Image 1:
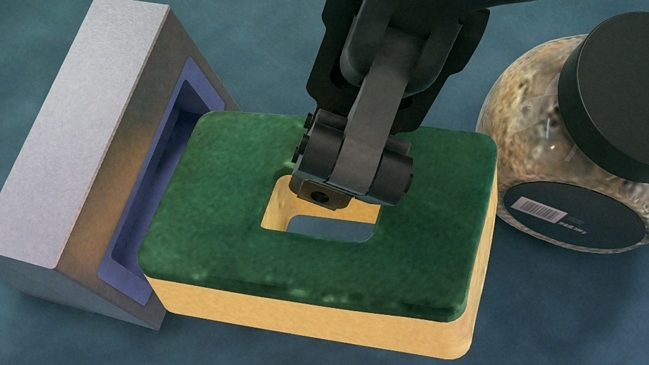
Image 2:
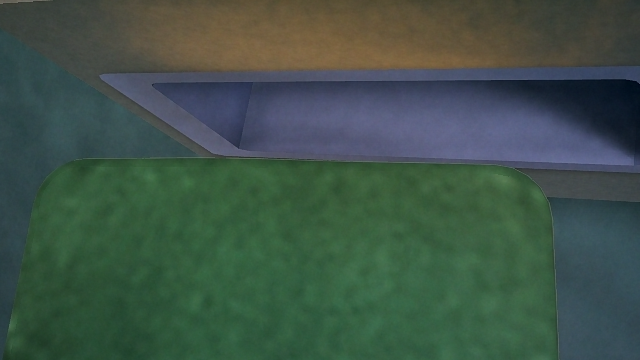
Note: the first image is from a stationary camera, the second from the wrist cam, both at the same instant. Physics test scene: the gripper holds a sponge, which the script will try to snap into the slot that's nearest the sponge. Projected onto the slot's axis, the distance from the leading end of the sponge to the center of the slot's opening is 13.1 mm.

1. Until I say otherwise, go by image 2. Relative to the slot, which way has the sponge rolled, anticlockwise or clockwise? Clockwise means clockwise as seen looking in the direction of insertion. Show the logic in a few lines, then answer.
Across its leading end, its midline runs from [102, 180] to [523, 191]
Matched to the slot, that would run from [127, 194] to [521, 176]
So it's rolled about 14° clockwise
Answer: clockwise
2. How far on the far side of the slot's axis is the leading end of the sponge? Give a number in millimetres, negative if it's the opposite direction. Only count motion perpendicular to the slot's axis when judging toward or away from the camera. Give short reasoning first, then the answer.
Image 2: leading end at [302, 186], slot at [392, 123]
Image 1: leading end at [179, 205], slot at [167, 181]
Let g be the gap along the axis, d the offset away from image 2's camera, and s the offset to the right in image 2
s ≈ -12.1 mm
In image 2 it looks 11.4 mm out along the axis: 0.94 g + 0.34 d + 0.02 s = 11.4
In image 1 it looks 7.5 mm across the axis (down is positive): 0.67 d - 0.74 s = 7.5
Solving: g = 13.2 mm, d = -2.2 mm
Answer: -2.2
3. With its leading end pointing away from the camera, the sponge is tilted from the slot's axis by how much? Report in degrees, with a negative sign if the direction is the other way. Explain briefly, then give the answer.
Leading end at [302, 186]
20 mm back along its center line: [291, 319]
If it were straight, that would be at [277, 317]
The difference has a component of 0.3 px nearer to the camera
At about 0.64 px/mm, that's 0.3 / 0.64 = 0.5 mm
Its rear end leans asin(0.5 / 20) = 1° that way, so its leading end points further from the camera
Answer: +1
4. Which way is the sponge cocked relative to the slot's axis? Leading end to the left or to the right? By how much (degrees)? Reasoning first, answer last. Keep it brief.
Leading end at [302, 186]
20 mm back along its center line: [291, 319]
If it were straight, that would be at [277, 317]
The difference has a component of 13.5 px to the right
At about 6.92 px/mm, that's 13.5 / 6.92 = 2.0 mm
Its rear end leans asin(2.0 / 20) = 6° that way, so its leading end points to the left
Answer: left, 6 degrees
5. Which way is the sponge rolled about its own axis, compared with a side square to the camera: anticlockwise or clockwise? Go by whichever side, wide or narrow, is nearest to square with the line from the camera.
anticlockwise
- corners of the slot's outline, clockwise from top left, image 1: [185, 77], [216, 117], [149, 284], [109, 257]
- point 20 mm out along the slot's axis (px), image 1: [213, 191]
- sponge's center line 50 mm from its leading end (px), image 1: [310, 222]
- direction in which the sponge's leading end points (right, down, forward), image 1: [-0.95, -0.11, 0.29]
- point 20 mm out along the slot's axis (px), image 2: [373, 246]
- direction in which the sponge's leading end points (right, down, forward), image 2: [0.08, -0.96, 0.28]
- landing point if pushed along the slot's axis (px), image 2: [317, 105]
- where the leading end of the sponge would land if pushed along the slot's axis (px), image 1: [149, 198]
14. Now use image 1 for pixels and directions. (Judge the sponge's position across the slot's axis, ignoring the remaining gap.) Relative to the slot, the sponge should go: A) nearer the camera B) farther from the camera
B
